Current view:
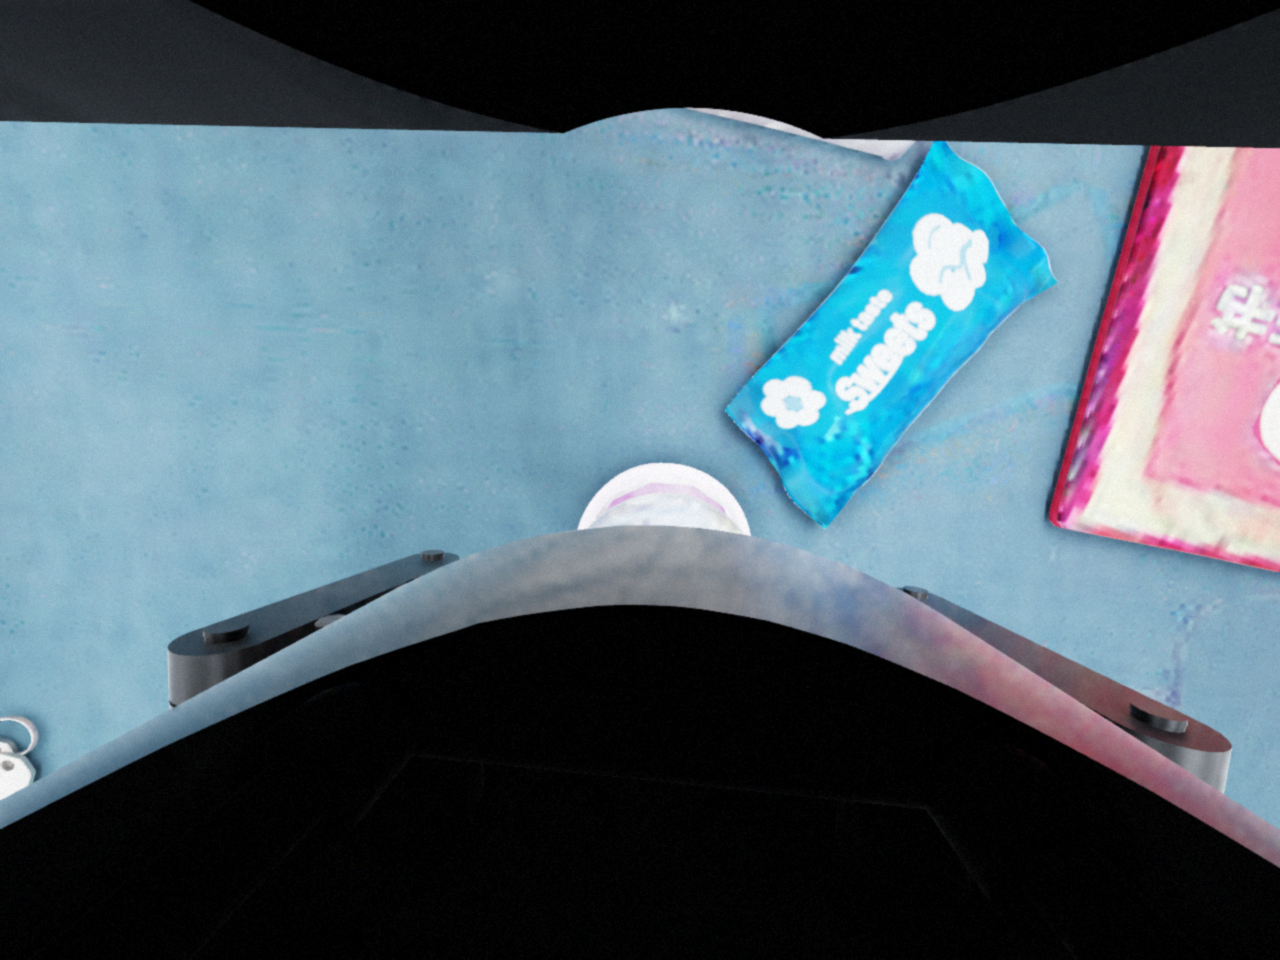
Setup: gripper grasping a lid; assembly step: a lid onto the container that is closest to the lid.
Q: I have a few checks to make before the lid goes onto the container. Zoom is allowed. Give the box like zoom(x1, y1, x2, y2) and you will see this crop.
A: zoom(500, 410, 860, 770)
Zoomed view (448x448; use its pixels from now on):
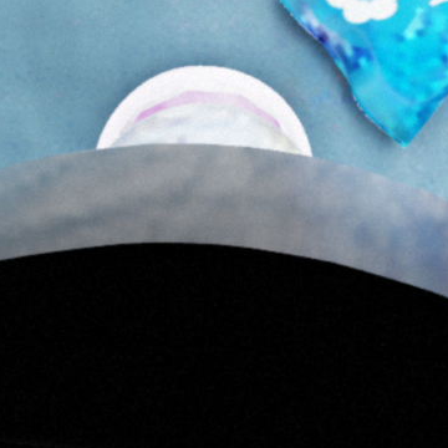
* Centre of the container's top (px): [205, 189]
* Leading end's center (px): [204, 222]
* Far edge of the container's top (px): [236, 287]
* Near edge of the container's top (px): [174, 88]
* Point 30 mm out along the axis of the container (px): [218, 225]
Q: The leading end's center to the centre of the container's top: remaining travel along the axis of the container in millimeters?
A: Can't tell exactly when looking along the axis: roughly 0 to 17 mm. A side view would settle it.
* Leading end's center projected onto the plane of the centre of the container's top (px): [203, 218]
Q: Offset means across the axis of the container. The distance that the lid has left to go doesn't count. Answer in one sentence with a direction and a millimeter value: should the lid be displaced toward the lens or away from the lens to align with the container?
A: It should be displaced 7.1 mm toward the lens.
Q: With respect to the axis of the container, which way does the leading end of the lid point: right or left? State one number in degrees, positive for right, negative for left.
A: +6
